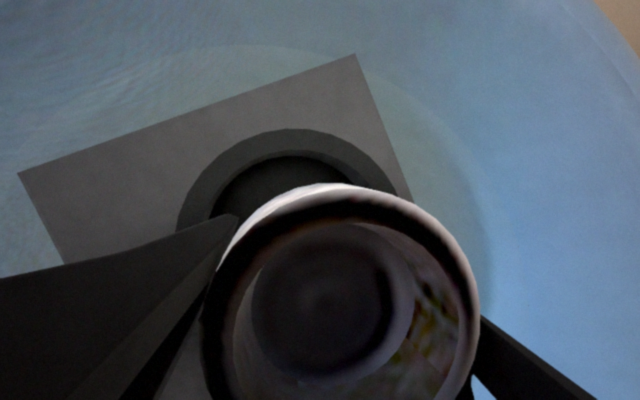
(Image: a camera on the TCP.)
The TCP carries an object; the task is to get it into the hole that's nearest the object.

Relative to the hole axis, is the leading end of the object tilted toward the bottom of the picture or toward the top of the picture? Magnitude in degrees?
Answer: 3.0° up

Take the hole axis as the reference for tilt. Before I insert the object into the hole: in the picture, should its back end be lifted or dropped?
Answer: Lifted

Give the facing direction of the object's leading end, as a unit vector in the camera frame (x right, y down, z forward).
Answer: [-0.15, -0.06, 0.99]

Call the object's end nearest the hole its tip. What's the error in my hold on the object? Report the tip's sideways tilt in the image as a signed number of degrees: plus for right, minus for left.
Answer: 3.5°

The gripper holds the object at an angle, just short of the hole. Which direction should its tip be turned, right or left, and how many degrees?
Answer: Left, 3.5 degrees

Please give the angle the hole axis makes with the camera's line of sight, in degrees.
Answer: 12.2

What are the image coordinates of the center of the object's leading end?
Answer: (330, 293)

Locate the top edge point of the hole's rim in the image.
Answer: (299, 149)

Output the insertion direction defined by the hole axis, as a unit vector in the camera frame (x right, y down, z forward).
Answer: [-0.21, -0.01, 0.98]

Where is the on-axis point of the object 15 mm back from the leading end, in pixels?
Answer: (343, 320)

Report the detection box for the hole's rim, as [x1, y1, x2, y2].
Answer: [197, 149, 389, 341]

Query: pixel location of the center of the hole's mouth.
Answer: (299, 245)

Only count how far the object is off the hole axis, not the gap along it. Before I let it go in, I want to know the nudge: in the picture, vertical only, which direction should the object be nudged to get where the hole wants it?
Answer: Up

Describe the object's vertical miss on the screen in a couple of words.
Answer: Too far down

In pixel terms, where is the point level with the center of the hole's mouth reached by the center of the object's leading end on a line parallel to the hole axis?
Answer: (318, 278)

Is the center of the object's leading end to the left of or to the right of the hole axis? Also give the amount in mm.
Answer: 6 mm right

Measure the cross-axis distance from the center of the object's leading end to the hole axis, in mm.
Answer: 11
